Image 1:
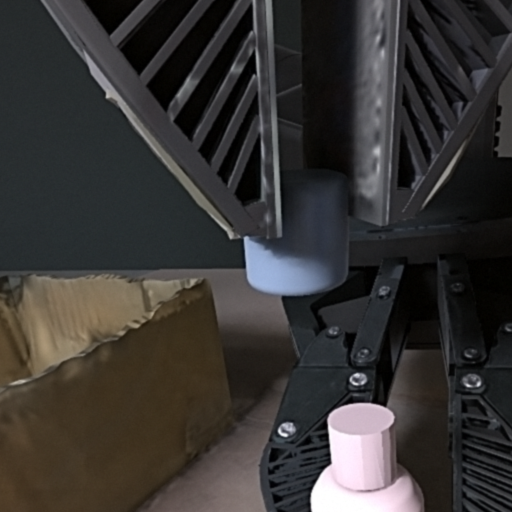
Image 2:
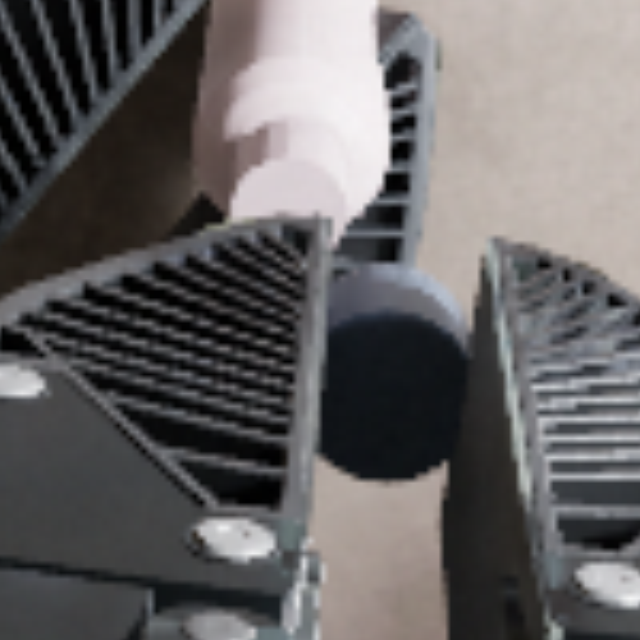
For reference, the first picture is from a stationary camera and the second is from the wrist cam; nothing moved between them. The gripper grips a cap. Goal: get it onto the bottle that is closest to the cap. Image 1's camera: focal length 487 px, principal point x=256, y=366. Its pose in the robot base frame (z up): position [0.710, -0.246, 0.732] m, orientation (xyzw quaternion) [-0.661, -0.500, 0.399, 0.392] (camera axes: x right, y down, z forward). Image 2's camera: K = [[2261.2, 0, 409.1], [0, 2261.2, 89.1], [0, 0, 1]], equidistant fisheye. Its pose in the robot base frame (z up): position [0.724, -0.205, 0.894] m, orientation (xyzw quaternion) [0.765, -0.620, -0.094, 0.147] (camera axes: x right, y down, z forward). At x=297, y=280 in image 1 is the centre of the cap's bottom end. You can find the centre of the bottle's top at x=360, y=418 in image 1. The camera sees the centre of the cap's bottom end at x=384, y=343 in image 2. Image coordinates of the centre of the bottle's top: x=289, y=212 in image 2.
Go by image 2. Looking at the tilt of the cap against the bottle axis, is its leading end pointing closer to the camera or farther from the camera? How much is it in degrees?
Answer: Farther, 7°
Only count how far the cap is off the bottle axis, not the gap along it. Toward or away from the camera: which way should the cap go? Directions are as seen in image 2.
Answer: Toward the camera
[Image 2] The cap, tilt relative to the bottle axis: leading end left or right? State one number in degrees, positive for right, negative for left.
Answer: +1
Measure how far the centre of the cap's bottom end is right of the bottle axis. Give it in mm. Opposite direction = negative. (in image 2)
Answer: +9
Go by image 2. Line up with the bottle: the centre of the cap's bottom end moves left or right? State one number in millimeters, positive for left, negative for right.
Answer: +9
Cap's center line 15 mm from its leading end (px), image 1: x=293, y=175
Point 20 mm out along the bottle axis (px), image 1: x=353, y=308
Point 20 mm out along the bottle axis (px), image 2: x=287, y=298
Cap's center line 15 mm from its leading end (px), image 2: x=387, y=402
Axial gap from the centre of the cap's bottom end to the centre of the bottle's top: 26 mm
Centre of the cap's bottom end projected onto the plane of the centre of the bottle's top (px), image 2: x=377, y=225
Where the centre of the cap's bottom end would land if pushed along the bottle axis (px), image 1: x=313, y=429
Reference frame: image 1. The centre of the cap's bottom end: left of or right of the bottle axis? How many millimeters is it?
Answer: Left, 8 mm
